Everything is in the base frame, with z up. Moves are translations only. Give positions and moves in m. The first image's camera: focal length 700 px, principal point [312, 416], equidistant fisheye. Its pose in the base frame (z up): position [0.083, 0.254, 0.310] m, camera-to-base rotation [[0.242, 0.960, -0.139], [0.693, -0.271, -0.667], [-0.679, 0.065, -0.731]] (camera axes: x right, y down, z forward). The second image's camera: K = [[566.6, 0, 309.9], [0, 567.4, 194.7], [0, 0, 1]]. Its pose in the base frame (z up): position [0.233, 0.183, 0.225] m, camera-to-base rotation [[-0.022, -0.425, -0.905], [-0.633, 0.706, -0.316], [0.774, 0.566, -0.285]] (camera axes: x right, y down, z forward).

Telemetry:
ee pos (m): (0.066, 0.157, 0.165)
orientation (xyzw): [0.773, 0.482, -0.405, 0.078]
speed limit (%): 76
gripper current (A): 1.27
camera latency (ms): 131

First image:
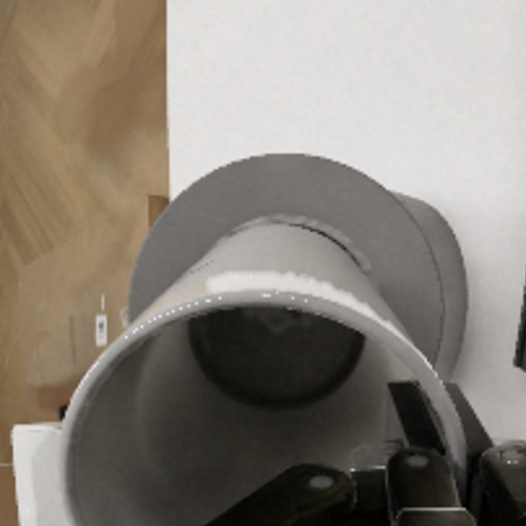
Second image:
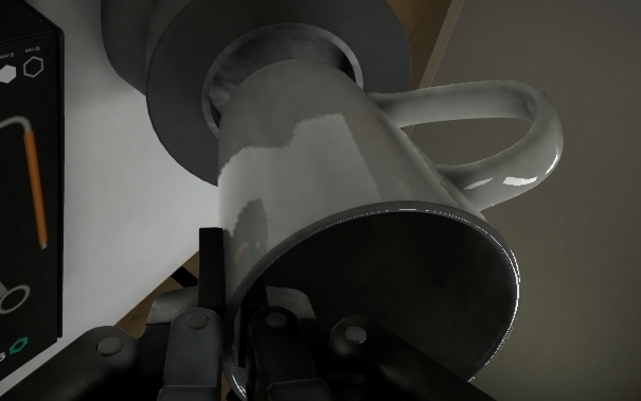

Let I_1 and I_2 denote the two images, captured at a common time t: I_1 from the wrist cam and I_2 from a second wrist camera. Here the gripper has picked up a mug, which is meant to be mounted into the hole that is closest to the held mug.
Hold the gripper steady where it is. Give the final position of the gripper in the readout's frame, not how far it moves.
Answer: (0.066, 0.157, 0.165)
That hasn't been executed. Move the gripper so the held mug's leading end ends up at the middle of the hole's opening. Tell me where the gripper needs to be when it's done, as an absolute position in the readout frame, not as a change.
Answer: (0.057, 0.141, 0.144)
